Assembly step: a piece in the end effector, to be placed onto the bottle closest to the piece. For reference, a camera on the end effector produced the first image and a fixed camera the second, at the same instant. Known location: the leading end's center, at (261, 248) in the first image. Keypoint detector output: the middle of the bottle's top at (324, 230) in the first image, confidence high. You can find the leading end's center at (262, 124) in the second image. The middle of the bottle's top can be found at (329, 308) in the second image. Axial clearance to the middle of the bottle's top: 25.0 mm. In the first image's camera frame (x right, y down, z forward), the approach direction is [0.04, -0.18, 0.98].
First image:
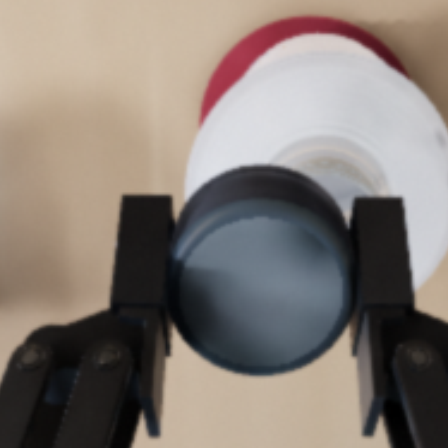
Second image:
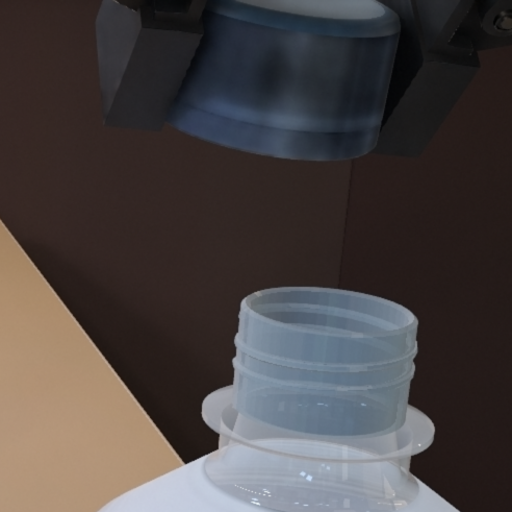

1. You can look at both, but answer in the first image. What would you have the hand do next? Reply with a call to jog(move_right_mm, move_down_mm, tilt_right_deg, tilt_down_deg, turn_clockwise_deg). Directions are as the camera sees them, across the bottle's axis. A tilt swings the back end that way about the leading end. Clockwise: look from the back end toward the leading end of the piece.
jog(11.3, 2.9, -3, -8, 0)
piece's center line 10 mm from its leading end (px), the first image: (261, 273)
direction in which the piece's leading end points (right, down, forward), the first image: [-0.02, -0.31, 0.95]
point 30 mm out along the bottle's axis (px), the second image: (353, 93)
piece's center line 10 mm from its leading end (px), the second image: (277, 51)
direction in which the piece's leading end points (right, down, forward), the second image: [-0.15, 0.91, 0.40]
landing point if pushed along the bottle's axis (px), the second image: (245, 302)
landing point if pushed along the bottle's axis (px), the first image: (268, 215)
